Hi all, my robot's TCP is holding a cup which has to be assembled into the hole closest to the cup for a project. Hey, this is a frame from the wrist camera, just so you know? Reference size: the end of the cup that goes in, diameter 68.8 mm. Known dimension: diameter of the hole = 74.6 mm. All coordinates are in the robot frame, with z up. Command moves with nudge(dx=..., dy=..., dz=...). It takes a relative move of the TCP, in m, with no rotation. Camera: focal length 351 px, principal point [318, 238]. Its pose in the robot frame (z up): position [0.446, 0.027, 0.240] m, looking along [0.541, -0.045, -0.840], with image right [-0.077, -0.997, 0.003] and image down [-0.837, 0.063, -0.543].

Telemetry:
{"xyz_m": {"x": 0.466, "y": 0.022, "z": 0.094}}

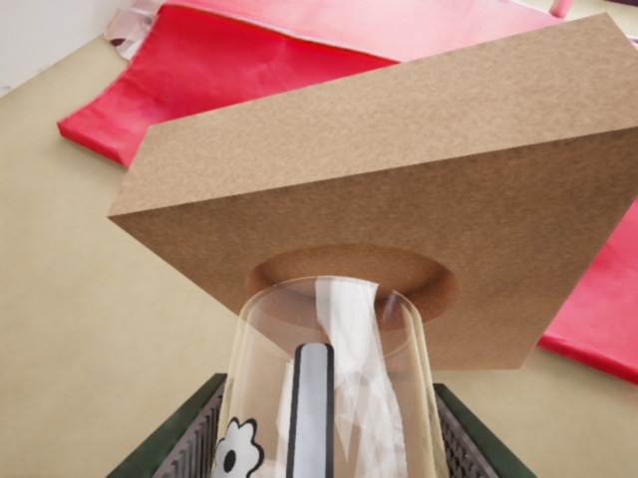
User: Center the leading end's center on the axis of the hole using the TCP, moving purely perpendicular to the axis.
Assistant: nudge(dx=-0.001, dy=-0.006, dz=0.015)
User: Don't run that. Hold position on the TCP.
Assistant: nudge(dx=0.000, dy=0.000, dz=0.000)
